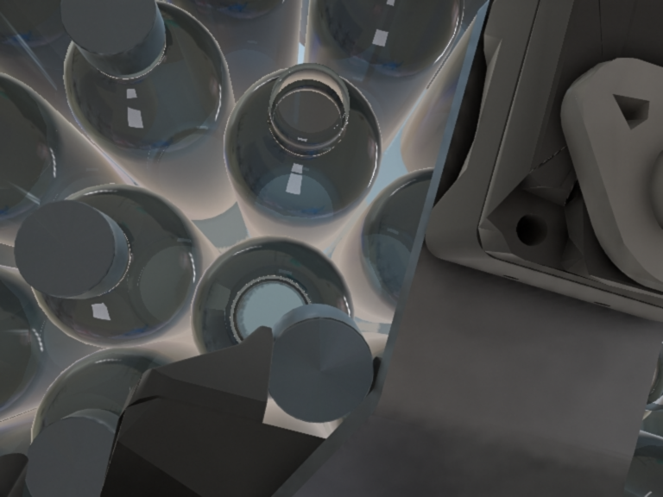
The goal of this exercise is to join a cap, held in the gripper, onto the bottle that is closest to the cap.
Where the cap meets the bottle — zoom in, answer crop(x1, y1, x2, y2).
crop(140, 187, 450, 497)
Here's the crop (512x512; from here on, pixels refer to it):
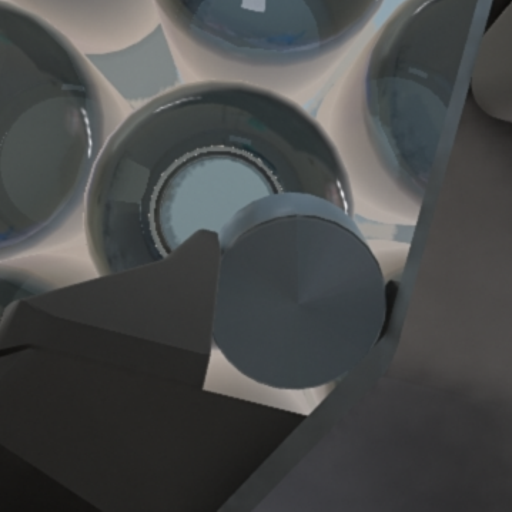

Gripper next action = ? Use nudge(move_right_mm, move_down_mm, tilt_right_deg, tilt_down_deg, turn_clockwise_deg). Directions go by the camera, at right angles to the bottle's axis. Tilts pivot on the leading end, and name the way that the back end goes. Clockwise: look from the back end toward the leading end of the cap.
nudge(-12.4, -9.9, -1, -13, 0)

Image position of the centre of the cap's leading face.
(289, 273)

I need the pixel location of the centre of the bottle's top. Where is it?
(217, 214)

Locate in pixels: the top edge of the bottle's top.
(218, 145)

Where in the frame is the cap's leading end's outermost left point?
(206, 274)

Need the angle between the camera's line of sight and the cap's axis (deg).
17

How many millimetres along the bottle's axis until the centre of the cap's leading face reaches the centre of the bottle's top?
Unclear from nearly end-on: roughly 4 to 26 mm. A look from the side would help.

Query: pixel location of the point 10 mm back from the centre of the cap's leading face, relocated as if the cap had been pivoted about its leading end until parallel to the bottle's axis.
(293, 276)

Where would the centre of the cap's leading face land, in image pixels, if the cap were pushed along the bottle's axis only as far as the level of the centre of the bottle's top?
(286, 270)

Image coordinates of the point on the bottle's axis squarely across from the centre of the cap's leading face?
(216, 214)
